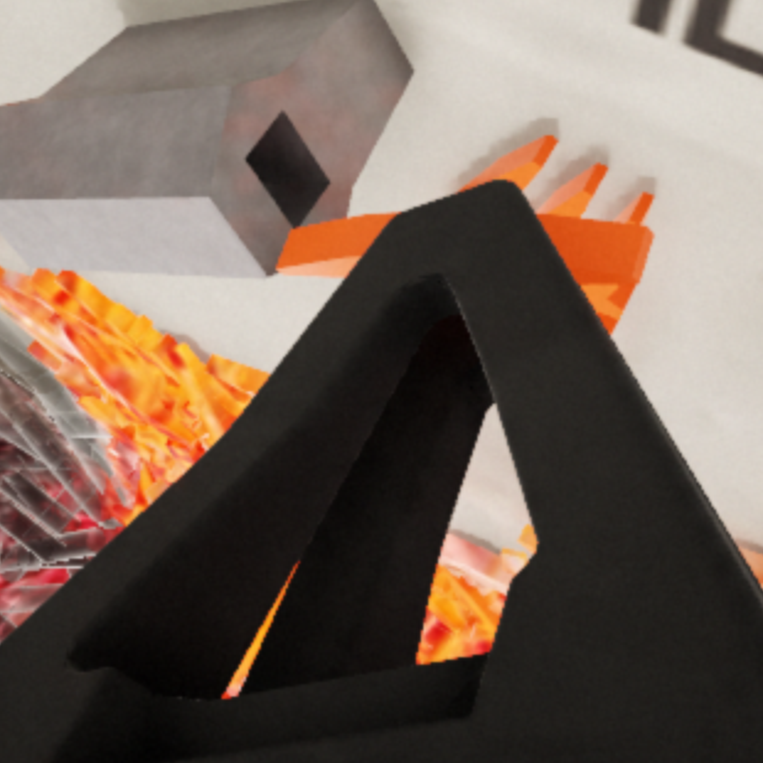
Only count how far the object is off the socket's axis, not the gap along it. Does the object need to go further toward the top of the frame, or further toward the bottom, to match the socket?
Further toward the top
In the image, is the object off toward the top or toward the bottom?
Bottom
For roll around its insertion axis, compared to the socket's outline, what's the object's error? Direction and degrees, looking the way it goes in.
Counterclockwise 15°
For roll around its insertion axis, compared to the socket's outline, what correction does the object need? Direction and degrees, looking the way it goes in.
Clockwise 15°
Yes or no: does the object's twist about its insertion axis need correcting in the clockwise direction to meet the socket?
Yes
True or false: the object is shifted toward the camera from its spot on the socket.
True
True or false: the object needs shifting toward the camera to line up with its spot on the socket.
False
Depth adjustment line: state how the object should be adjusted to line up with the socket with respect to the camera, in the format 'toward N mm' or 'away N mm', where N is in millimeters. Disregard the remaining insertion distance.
away 6.3 mm
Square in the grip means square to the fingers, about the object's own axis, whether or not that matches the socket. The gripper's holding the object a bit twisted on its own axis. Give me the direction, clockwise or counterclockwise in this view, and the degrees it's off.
Counterclockwise, 12°
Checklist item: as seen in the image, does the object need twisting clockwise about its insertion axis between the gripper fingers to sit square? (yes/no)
Yes
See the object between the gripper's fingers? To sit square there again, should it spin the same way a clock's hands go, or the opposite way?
It should spin the same way as a clock's hands, by 12°.
